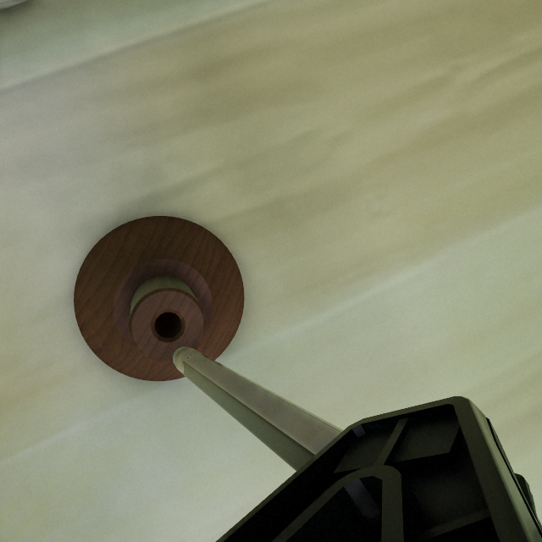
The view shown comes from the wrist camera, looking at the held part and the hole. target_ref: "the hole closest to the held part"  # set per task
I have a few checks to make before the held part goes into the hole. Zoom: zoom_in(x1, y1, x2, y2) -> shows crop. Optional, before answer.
zoom_in(110, 290, 250, 430)
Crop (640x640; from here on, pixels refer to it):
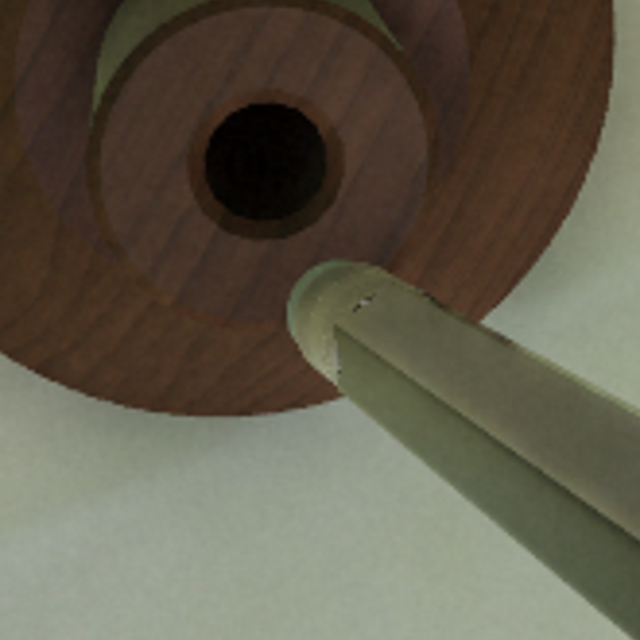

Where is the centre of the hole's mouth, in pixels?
(266, 165)

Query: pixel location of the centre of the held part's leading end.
(334, 308)

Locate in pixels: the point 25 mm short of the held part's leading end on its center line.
(413, 361)

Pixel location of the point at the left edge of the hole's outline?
(195, 168)

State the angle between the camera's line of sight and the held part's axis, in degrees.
12

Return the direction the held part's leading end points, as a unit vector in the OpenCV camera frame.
[-0.33, 0.03, 0.94]

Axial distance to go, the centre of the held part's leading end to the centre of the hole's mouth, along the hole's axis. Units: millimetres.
Unclear when looking along the axis: roughly 7 to 27 mm. A look from the side would settle it.

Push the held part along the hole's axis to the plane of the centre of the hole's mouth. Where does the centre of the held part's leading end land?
(313, 236)

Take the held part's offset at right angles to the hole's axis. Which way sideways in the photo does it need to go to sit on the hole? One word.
left

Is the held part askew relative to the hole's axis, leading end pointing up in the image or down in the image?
down

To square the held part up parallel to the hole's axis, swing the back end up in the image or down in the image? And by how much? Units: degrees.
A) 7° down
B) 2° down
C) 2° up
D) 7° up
A

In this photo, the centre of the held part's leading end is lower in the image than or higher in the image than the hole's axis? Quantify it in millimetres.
5.6 mm lower

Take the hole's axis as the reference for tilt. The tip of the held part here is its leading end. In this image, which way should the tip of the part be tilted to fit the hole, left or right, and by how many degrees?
Right, 6 degrees

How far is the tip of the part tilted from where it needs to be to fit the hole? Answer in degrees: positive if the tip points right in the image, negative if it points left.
-6°
